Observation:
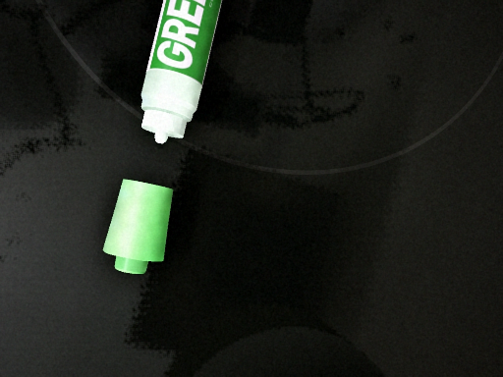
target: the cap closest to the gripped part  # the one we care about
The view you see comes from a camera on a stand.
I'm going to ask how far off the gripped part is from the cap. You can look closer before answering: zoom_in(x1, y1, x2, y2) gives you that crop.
zoom_in(50, 0, 310, 260)
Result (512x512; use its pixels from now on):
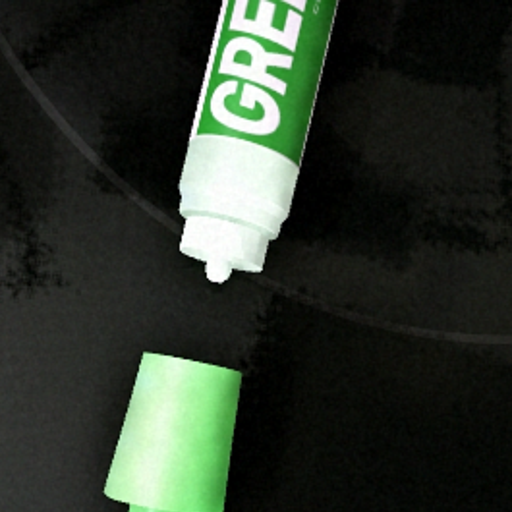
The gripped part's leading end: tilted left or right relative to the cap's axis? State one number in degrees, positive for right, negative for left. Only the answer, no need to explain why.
-1
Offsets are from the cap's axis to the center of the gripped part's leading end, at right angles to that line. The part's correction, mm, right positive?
-0.7 mm
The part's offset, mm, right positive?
0.7 mm
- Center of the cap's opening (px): (193, 362)
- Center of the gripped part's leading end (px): (215, 282)
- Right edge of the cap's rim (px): (238, 372)
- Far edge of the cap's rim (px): (193, 364)
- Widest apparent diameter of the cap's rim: 91 px
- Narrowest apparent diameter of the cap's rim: 3 px
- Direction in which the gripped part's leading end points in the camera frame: [-0.21, 0.97, -0.07]
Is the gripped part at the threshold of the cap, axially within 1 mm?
No
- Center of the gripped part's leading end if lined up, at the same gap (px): (210, 282)
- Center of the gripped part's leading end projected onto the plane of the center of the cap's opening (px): (198, 363)
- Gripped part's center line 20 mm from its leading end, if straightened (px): (241, 162)
